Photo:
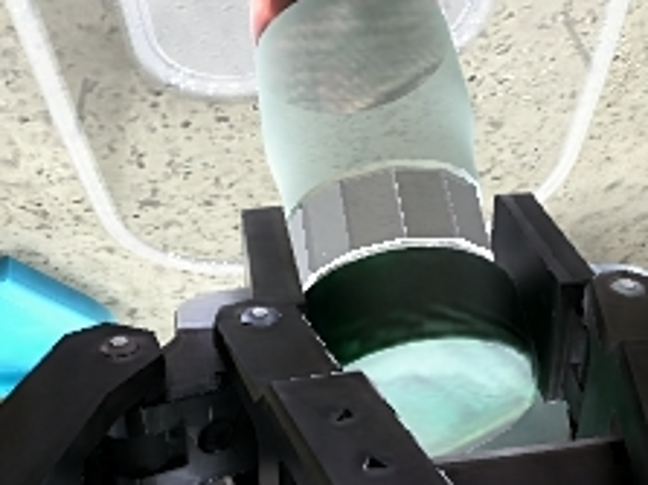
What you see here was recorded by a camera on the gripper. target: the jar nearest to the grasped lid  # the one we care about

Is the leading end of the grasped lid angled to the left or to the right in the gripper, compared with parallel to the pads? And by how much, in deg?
0 degrees
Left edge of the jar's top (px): (299, 306)
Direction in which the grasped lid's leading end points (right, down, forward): [-0.04, -0.67, 0.74]
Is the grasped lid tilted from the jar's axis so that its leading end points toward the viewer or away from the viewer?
Away
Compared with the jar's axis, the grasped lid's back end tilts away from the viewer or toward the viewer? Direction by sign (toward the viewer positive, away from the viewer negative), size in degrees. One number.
12
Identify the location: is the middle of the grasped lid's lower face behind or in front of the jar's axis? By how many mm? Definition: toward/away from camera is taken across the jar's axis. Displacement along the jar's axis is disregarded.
In front, 3.0 mm
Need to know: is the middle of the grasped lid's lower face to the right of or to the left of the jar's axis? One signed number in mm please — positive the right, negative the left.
-0.5
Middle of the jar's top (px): (398, 287)
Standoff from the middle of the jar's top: 8.5 mm
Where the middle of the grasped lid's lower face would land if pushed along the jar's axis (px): (394, 280)
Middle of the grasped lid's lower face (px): (402, 324)
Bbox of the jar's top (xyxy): [299, 236, 496, 329]
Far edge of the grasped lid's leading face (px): (414, 387)
